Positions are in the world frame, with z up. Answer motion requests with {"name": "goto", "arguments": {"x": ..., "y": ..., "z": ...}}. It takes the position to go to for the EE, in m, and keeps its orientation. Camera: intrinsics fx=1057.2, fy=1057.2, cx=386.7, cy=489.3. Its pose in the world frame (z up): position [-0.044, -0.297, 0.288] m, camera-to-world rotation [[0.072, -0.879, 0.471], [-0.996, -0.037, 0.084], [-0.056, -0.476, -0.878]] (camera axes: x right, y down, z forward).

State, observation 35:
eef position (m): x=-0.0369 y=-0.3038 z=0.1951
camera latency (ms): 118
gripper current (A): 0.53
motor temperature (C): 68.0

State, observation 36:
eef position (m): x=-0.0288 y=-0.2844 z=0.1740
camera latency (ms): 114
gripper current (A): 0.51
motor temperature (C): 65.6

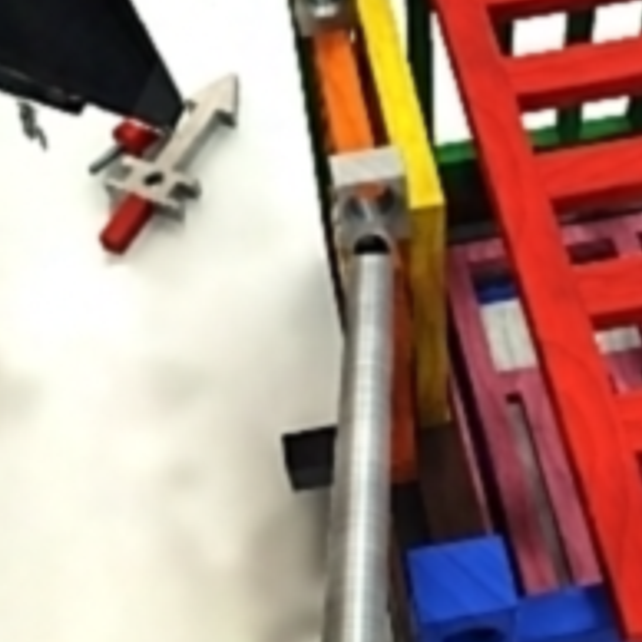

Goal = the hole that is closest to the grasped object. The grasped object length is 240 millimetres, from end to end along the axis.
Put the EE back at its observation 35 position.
{"name": "goto", "arguments": {"x": -0.0369, "y": -0.3038, "z": 0.1951}}

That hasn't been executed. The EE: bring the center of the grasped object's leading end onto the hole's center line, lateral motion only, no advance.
{"name": "goto", "arguments": {"x": -0.0285, "y": -0.2857, "z": 0.1704}}

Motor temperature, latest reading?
65.6 C
